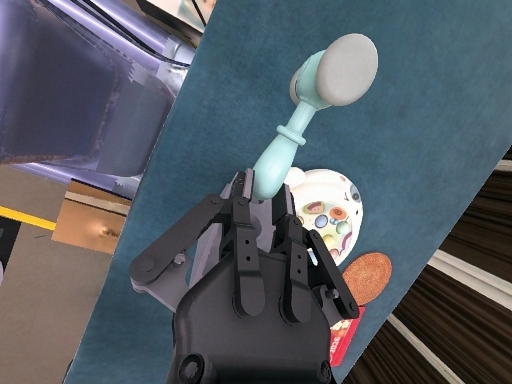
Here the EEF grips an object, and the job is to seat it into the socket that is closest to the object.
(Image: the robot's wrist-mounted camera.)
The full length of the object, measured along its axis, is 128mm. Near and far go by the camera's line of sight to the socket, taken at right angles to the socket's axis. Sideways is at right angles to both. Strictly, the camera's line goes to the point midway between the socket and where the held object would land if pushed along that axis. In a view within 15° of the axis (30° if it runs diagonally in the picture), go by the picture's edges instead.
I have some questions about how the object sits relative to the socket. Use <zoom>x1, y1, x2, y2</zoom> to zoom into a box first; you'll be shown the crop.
<zoom>200, 70, 400, 270</zoom>
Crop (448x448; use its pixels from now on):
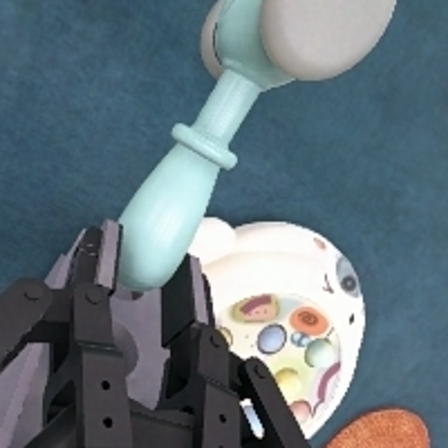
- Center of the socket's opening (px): [107, 345]
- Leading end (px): [124, 285]
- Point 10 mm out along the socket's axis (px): [117, 335]
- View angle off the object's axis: 67°
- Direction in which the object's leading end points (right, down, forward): [-0.47, 0.81, 0.36]
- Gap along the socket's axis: 34.0 mm
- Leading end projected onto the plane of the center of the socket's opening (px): [91, 324]

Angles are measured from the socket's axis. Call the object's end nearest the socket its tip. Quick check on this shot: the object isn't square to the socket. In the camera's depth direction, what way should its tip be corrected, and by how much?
Away from the camera, 17°

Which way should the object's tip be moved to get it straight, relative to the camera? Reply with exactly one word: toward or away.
away

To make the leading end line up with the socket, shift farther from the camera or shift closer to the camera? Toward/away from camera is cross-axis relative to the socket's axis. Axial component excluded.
Closer

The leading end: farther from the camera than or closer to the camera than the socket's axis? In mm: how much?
3.1 mm farther

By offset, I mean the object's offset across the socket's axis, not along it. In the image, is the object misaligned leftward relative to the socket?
Yes

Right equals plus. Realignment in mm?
13.0 mm
